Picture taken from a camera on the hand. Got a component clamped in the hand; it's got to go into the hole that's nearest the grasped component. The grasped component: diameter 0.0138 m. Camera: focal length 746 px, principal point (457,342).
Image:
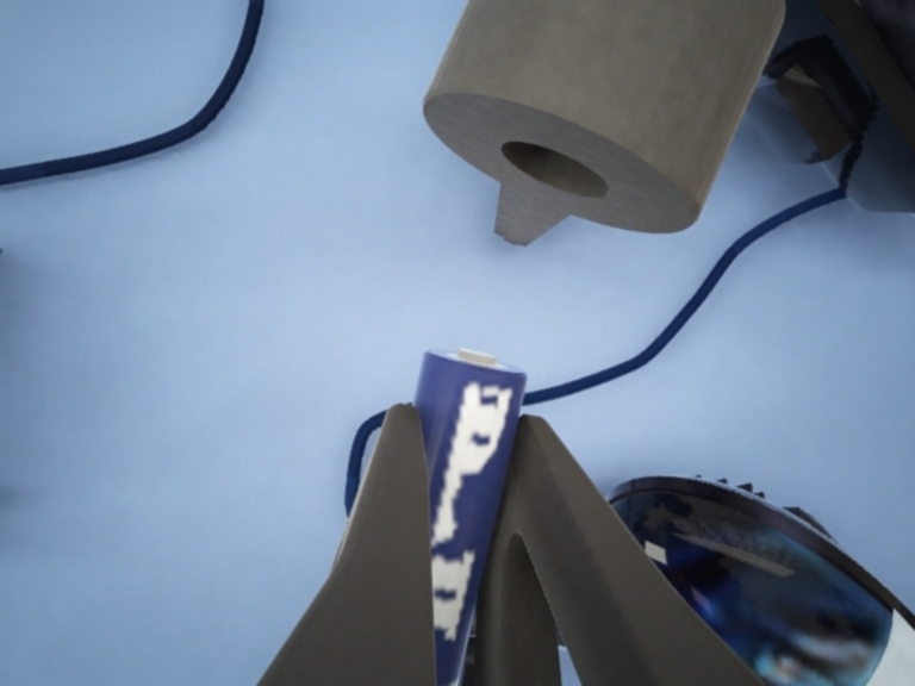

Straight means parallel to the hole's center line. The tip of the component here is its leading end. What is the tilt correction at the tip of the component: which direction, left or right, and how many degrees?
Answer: Right, 11°

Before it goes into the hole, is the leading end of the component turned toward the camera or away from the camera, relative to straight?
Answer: toward

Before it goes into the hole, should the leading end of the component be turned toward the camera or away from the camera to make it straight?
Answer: away

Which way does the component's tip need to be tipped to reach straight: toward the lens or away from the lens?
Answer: Away from the lens, by 6°.

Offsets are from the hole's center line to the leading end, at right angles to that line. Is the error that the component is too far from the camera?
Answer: Yes

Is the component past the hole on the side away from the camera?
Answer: Yes

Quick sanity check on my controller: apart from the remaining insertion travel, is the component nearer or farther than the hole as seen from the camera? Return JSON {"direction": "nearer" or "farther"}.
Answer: {"direction": "farther"}
